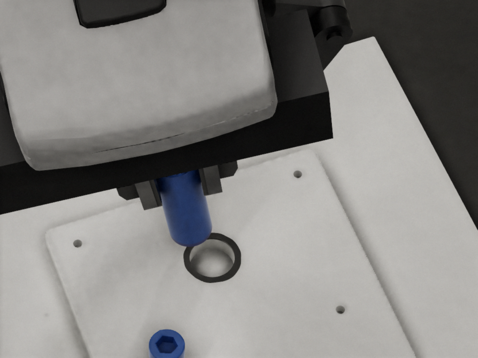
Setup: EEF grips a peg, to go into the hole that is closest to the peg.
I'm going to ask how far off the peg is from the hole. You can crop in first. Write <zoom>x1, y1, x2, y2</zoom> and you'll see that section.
<zoom>80, 150, 270, 340</zoom>
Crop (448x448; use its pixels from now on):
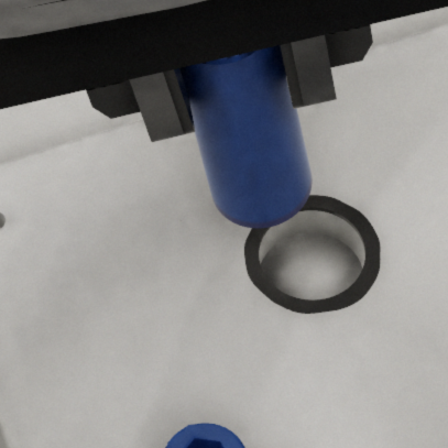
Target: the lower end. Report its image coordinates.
(261, 185)
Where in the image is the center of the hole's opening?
(312, 253)
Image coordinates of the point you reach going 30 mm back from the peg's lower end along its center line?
(237, 87)
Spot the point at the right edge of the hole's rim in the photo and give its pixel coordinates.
(365, 254)
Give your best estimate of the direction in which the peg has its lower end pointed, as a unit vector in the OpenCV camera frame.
[0.10, 0.52, 0.85]
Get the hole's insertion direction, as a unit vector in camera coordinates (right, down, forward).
[-0.03, 0.54, 0.84]
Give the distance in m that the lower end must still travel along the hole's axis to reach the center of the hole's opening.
0.0155 m
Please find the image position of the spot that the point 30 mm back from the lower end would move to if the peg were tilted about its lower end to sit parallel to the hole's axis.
(263, 84)
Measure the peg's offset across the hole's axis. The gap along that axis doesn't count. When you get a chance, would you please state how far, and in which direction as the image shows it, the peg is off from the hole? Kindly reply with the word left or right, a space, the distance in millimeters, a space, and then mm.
left 8.3 mm
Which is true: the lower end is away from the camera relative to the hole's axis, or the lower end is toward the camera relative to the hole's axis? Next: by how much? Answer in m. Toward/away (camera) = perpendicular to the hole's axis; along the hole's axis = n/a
Away, 0.0033 m
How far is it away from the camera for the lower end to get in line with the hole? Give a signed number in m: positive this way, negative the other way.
-0.0033
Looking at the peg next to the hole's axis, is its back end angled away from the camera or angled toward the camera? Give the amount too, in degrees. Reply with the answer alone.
Toward, 1°
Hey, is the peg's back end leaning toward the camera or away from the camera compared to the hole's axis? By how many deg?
Toward, 1°
